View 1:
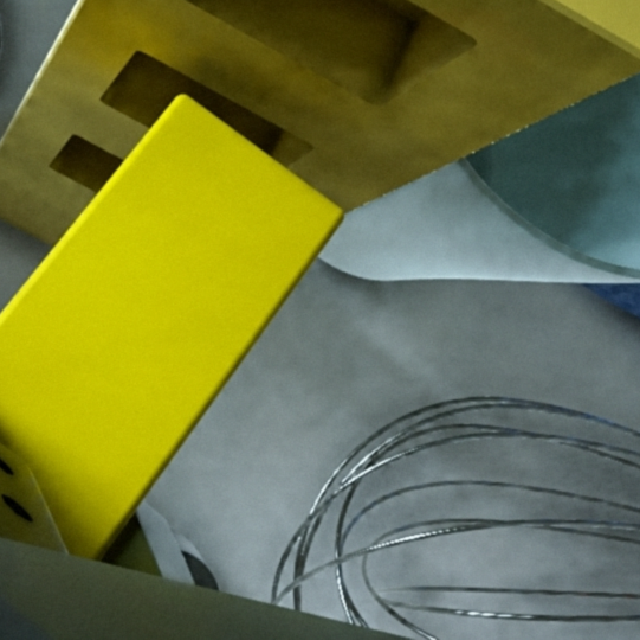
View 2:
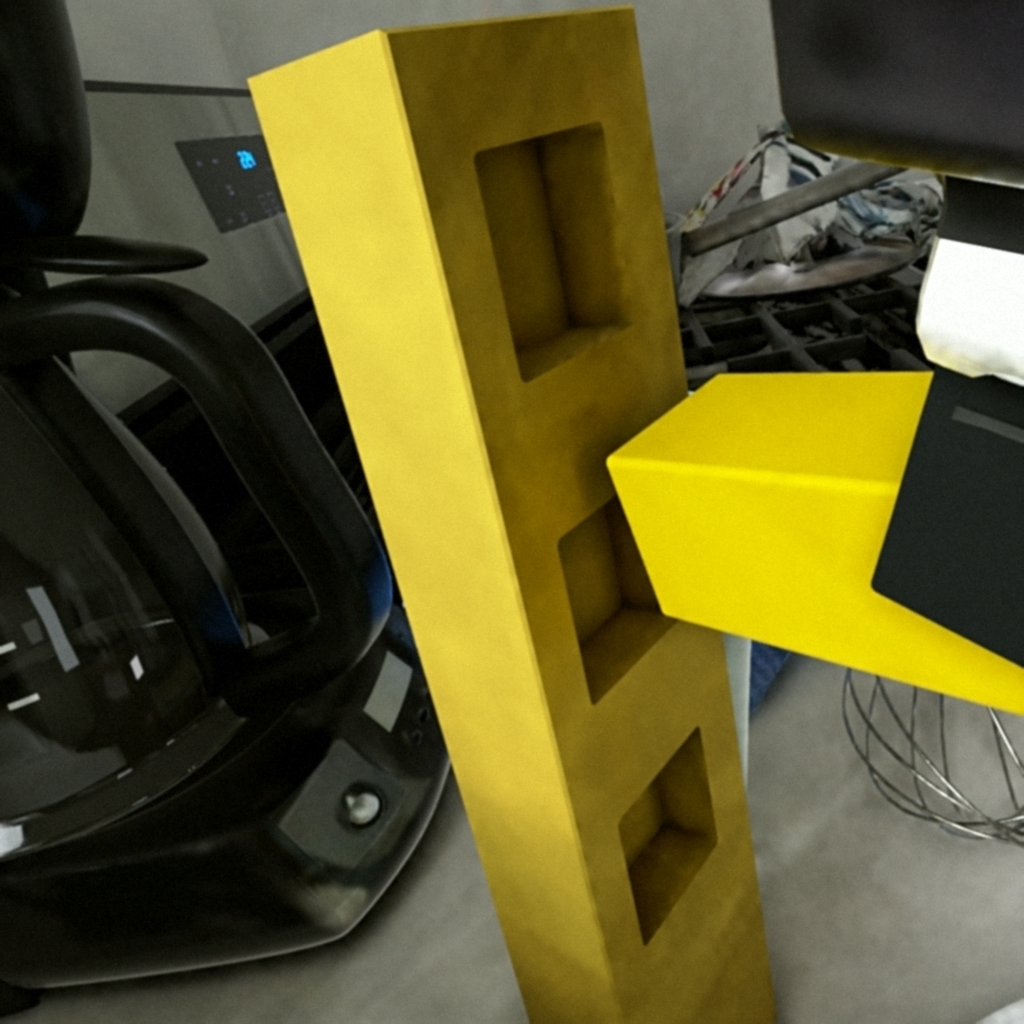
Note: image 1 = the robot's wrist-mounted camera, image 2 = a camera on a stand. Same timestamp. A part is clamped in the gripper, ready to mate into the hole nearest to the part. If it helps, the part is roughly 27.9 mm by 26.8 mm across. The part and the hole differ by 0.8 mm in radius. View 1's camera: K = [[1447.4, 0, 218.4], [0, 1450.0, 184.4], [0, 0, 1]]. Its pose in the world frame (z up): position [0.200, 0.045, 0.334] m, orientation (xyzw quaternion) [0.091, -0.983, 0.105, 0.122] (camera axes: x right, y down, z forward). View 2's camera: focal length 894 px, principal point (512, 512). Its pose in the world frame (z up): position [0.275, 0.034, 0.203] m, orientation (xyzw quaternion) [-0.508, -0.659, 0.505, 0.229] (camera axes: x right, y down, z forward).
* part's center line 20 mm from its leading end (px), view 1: (159, 297)
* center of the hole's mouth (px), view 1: (201, 122)
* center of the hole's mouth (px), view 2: (625, 582)
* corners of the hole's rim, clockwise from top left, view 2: (555, 540), (657, 463), (681, 616), (592, 708)
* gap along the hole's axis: 9.5 mm
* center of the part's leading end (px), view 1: (243, 185)
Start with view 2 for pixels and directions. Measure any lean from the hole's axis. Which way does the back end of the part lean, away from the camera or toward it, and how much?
Toward the camera, 12 degrees.
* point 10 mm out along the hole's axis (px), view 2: (680, 592)
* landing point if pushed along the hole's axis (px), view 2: (637, 488)
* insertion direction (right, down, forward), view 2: [-0.76, -0.10, 0.65]
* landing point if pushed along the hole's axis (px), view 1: (272, 126)
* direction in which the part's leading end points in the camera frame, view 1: [0.57, -0.73, 0.38]
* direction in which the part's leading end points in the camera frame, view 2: [-0.59, -0.11, 0.80]
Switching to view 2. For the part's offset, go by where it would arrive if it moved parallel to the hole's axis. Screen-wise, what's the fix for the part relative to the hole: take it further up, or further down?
Take it further down on the screen.
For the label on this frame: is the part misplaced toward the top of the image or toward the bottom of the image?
Top
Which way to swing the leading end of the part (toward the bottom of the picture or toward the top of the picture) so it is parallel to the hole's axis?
down
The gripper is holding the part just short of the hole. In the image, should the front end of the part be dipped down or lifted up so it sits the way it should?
down
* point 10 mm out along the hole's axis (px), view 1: (172, 181)
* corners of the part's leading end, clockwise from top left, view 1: (182, 87), (350, 211), (298, 272), (151, 163)
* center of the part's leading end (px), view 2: (689, 493)
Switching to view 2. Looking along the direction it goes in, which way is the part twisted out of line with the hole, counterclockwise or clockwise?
It's twisted 8° counterclockwise out of line.
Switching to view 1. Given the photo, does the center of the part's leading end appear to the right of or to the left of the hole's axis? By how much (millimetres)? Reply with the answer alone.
right, 9.3 mm
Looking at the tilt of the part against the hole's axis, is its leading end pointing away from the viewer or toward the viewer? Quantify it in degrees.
away, 6°
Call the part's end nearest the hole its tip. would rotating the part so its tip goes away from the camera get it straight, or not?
no
